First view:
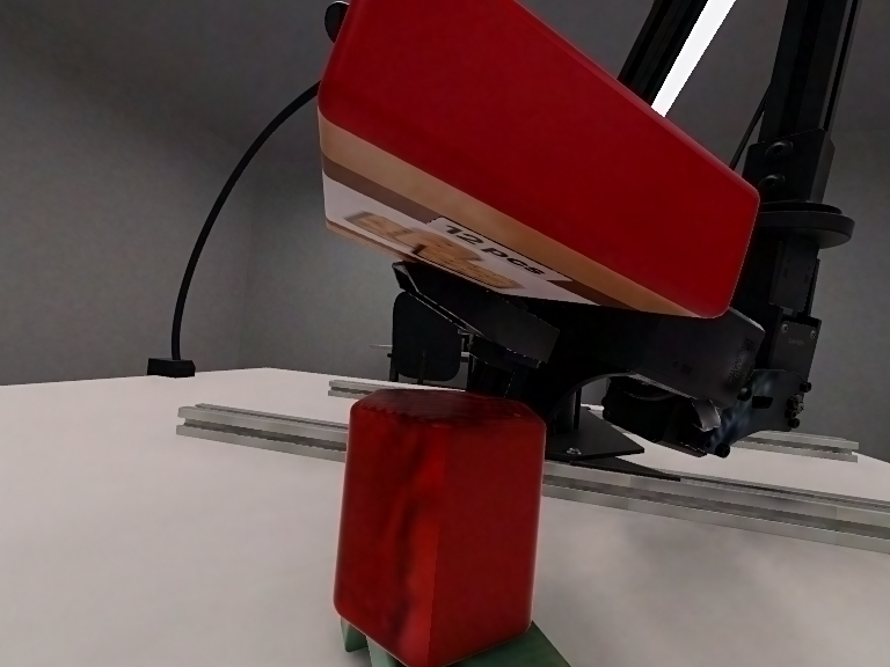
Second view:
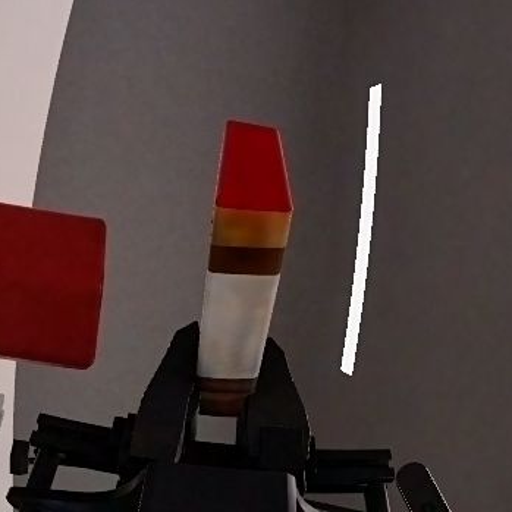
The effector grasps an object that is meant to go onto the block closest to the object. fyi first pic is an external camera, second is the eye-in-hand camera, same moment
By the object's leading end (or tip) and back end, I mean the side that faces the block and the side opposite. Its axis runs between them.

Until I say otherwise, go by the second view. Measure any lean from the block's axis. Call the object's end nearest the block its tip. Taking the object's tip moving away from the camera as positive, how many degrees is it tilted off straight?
16°
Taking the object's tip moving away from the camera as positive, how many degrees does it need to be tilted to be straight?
-16°
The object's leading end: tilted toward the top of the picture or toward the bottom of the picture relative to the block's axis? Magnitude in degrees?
1 degree up
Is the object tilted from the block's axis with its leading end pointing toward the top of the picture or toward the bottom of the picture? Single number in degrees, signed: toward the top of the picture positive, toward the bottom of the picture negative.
+1
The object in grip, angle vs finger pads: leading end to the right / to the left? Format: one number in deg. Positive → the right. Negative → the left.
-89
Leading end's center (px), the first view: (446,258)
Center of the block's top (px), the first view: (447,401)
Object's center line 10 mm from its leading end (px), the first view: (464,210)
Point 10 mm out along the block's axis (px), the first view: (451,357)
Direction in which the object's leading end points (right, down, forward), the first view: [-0.35, 0.93, 0.05]
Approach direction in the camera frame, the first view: [-0.09, 1.00, -0.03]
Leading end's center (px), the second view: (206,270)
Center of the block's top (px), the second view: (97,295)
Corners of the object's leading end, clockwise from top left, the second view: (224,115), (203,308), (190,417), (213,198)
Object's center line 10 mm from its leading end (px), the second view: (241,274)
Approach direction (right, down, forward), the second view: [-0.95, -0.16, -0.28]
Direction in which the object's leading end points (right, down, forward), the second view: [-0.99, -0.11, 0.00]
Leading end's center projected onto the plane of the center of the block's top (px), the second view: (101,257)
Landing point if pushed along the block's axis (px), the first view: (433,408)
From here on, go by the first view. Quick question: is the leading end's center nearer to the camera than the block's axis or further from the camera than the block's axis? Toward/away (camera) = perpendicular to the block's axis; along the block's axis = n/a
Nearer
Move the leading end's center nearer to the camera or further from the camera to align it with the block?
Further
